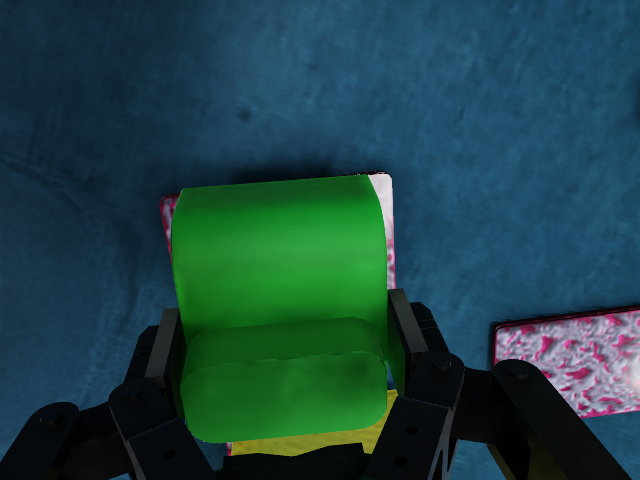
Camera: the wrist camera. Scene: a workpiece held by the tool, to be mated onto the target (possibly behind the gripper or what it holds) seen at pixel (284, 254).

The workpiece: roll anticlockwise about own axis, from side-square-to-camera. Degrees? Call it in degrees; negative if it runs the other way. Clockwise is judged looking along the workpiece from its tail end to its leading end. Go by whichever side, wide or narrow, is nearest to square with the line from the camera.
2
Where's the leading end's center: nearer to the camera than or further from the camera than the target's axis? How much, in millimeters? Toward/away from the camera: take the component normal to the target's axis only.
Nearer, 6.7 mm
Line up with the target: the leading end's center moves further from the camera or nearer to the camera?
Further
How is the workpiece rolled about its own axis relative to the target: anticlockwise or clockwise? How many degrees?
Clockwise, 2°
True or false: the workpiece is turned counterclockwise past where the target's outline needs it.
False
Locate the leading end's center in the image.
(282, 261)
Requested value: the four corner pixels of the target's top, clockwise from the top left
(156, 197), (392, 172), (396, 305), (185, 330)
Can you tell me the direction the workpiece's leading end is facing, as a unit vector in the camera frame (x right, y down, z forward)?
[-0.08, -0.43, 0.90]
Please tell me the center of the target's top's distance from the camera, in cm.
23.3 cm
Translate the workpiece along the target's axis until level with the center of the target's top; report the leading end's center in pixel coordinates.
(281, 239)
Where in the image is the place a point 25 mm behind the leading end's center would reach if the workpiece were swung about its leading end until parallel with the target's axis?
(285, 296)
